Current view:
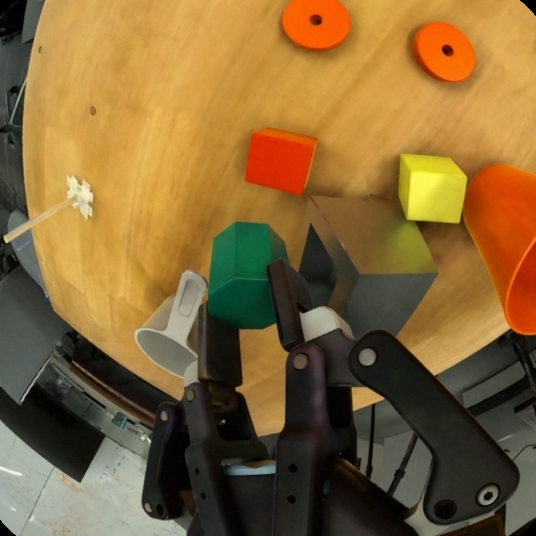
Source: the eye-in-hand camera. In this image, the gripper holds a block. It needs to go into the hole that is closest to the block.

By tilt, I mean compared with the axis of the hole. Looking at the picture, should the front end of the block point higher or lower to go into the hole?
higher
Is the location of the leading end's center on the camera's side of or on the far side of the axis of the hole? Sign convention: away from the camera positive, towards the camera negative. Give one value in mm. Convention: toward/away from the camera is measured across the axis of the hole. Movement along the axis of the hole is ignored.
2
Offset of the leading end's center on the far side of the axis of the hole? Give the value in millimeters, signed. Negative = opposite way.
2
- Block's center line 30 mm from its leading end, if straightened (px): (225, 278)
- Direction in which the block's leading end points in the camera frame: [0.98, 0.05, 0.17]
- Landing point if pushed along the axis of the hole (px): (311, 277)
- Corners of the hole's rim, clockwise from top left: (310, 221), (339, 274), (314, 336), (295, 281)
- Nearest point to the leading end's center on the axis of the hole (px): (288, 279)
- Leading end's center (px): (286, 277)
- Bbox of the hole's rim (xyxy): [295, 221, 339, 336]
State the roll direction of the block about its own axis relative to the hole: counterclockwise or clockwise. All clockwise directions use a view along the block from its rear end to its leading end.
Clockwise
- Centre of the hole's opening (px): (313, 278)
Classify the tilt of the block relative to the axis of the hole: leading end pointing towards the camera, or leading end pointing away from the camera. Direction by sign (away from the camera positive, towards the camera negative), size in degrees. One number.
-1
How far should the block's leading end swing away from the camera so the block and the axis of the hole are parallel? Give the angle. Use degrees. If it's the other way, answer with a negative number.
1
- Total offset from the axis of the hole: 2 mm
